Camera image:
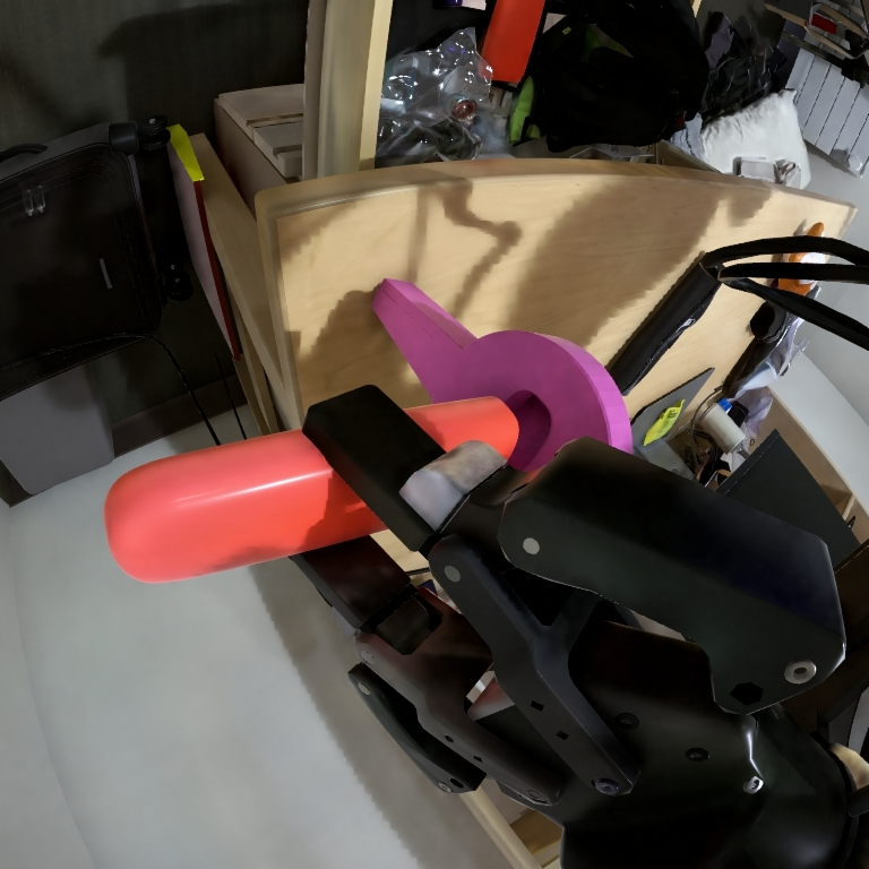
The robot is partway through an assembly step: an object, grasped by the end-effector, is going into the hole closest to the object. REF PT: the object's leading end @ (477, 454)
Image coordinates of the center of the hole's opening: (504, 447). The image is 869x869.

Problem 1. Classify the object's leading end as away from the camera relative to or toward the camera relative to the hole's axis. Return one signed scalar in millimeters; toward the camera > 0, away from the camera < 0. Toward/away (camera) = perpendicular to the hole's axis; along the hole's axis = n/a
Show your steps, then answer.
Leading end at (477, 454), hole at (504, 447)
Gap along the axis ≈ 11.7 mm
Pushed straight in, it lands at (499, 450)
Its miss has a component of 5.7 px away from the camera
Scale that way ≈ 2.28 px/mm
Offset = 5.7 / 2.28 = 2.5 mm
=> -2.5

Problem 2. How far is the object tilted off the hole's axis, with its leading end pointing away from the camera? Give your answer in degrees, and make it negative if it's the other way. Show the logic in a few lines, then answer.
Leading end at (477, 454)
50 mm back along its center line: (339, 487)
If it were straight, that would be at (343, 477)
The difference has a component of 7.0 px away from the camera
At about 1.97 px/mm, that's 7.0 / 1.97 = 3.6 mm
Its rear end leans asin(3.6 / 50) = 4° that way, so its leading end points toward the camera
=> -4

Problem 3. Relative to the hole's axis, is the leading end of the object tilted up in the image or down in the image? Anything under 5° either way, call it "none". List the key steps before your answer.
Leading end at (477, 454)
50 mm back along its center line: (339, 487)
If it were straight, that would be at (343, 477)
The difference has a component of 9.2 px down in the image
At about 3.95 px/mm, that's 9.2 / 3.95 = 2.3 mm
Its rear end leans asin(2.3 / 50) = 3° that way, so its leading end points up in the image
=> none

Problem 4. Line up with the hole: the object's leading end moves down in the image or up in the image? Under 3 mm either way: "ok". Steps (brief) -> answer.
Leading end at (477, 454), hole at (504, 447)
Gap along the axis ≈ 11.7 mm
Pushed straight in, it lands at (499, 450)
Its miss has a component of 2.1 px down in the image
Scale that way ≈ 2.94 px/mm
Offset = 2.1 / 2.94 = 0.7 mm
=> ok

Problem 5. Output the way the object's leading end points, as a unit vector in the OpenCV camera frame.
[0.76, -0.15, 0.63]
